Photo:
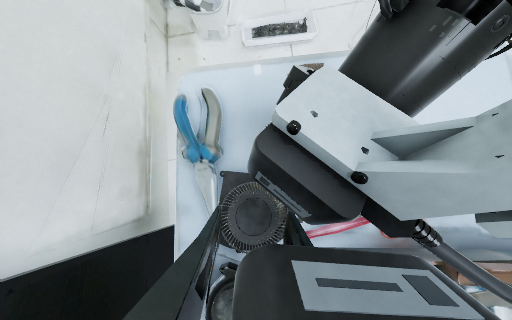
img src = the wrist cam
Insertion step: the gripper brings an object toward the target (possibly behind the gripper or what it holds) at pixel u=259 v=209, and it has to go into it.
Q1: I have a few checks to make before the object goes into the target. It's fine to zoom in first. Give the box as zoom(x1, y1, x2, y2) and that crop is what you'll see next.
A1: zoom(190, 170, 310, 290)
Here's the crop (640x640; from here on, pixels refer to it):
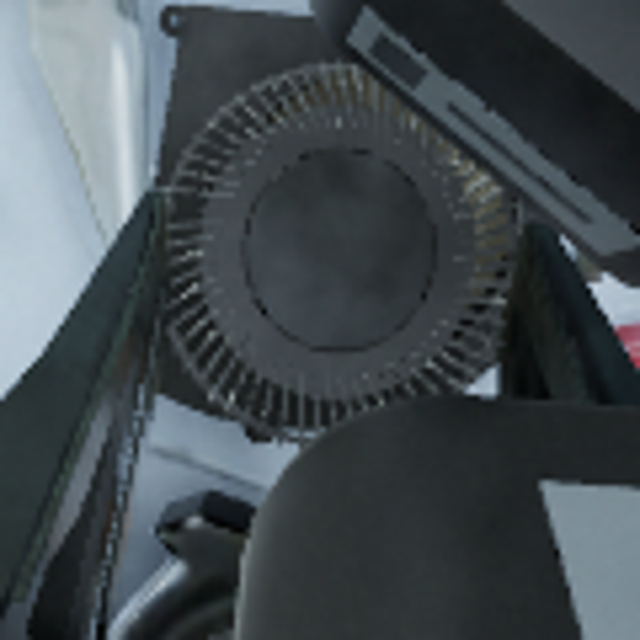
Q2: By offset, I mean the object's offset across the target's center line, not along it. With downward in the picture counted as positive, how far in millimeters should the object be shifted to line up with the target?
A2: +3 mm
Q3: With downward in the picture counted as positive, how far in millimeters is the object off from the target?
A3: -3 mm
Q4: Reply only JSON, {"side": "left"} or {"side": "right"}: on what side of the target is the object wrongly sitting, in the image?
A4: {"side": "left"}
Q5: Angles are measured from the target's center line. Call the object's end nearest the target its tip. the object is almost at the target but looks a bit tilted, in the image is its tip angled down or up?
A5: its tip is angled down.
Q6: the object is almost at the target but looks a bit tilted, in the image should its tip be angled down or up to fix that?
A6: its tip should be angled up.
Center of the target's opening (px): [373, 212]
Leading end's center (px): [338, 244]
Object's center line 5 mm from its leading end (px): [340, 247]
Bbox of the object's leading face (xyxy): [157, 64, 516, 447]
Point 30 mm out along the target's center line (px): [362, 247]
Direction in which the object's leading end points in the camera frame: [-0.07, 0.27, 0.96]
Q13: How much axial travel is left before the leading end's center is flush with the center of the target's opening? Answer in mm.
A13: Can't tell exactly from nearly end-on: about 27 to 47 mm. A side view would help.
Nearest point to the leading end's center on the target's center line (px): [356, 263]
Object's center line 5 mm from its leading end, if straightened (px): [335, 252]
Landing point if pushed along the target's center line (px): [358, 198]
